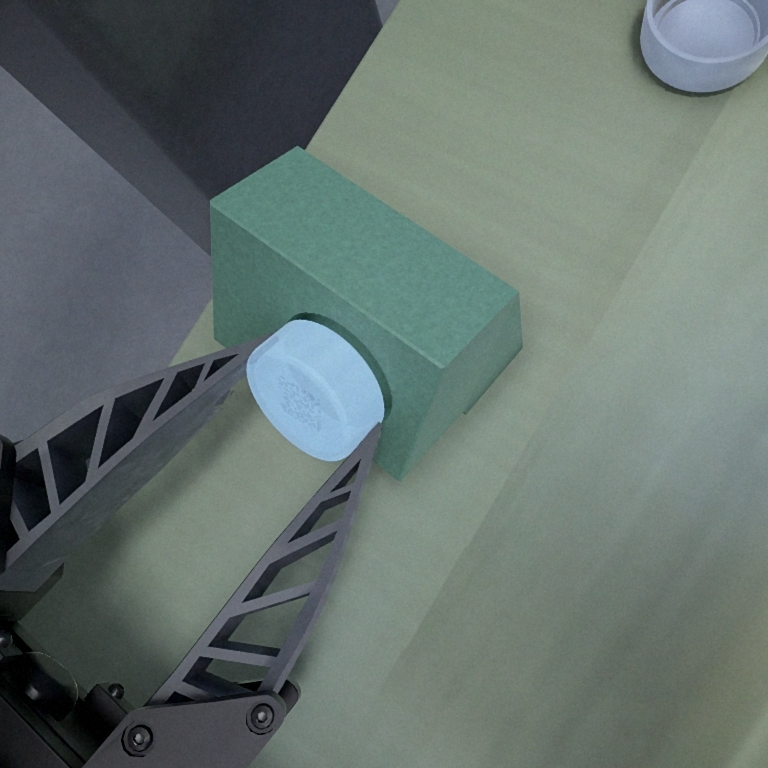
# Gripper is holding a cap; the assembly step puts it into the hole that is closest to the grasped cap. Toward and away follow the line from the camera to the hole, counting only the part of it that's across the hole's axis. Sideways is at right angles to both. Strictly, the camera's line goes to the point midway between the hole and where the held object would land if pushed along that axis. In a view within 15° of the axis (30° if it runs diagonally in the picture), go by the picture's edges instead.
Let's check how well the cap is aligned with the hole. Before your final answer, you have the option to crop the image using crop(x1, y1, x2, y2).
crop(260, 220, 490, 450)
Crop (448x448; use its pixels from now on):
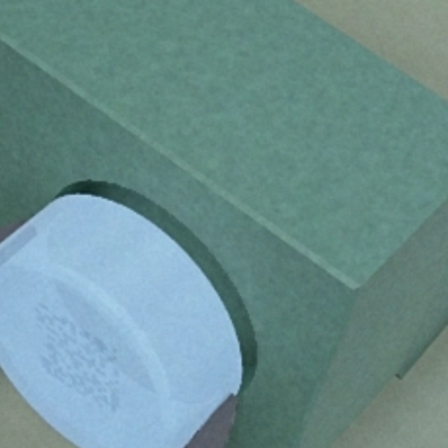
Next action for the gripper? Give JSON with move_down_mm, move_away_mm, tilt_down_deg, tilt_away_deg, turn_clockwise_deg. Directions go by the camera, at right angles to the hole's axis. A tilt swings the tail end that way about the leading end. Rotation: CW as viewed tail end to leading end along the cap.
{"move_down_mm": -0.1, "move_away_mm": -0.1, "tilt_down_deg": 1, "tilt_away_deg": 1, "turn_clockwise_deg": 0}
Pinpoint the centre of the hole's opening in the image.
(148, 295)
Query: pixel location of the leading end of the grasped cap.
(137, 306)
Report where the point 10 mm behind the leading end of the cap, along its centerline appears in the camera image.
(82, 355)
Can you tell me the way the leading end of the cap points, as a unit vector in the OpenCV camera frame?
[0.61, -0.57, 0.55]
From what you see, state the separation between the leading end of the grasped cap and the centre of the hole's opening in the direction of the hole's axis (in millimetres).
2
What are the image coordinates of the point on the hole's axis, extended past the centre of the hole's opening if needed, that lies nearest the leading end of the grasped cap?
(137, 305)
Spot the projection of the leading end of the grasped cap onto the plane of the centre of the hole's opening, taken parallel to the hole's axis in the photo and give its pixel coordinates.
(149, 296)
